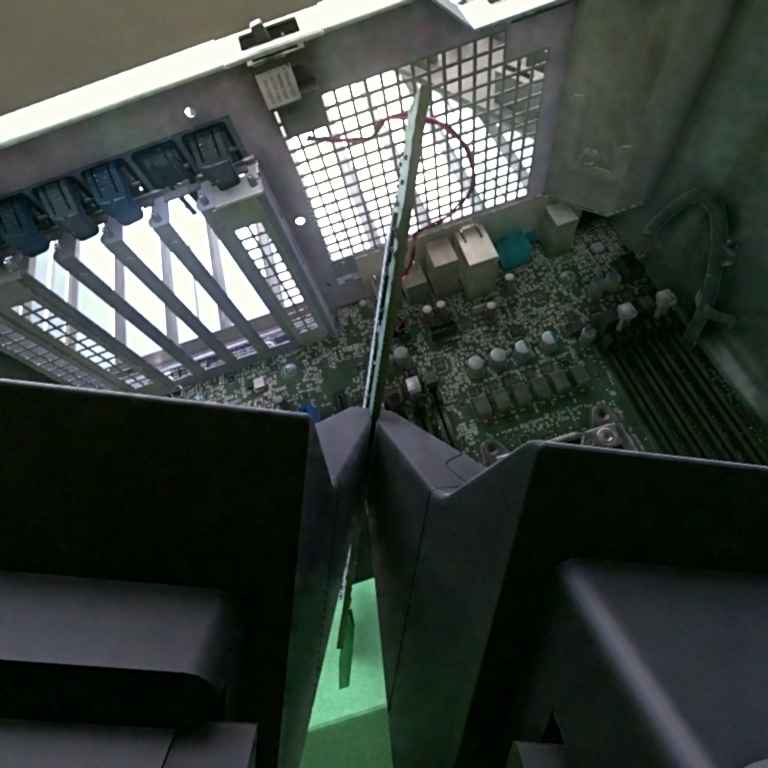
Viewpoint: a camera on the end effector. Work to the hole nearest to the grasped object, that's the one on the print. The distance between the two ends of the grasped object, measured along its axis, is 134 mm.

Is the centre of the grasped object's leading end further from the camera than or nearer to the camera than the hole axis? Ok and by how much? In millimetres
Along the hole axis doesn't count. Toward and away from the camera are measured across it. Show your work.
Leading end at [343, 600], hole at [347, 643]
Gap along the axis ≈ 7.1 mm
Pushed straight in, it lands at [351, 620]
Its miss has a component of 18.6 px further from the camera
Scale that way ≈ 2.01 px/mm
Offset = 18.6 / 2.01 = 9.3 mm
So: further, 9.3 mm

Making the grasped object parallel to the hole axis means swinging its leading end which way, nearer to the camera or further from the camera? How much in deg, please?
nearer, 27°

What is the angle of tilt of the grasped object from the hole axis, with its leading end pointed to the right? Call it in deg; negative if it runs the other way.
-19

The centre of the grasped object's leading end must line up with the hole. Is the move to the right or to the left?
left

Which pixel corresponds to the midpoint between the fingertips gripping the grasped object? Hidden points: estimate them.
[366, 431]

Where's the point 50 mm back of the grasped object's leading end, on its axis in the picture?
[363, 471]

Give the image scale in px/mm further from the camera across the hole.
2.2

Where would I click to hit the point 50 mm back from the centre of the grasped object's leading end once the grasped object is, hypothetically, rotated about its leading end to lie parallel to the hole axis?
[287, 453]
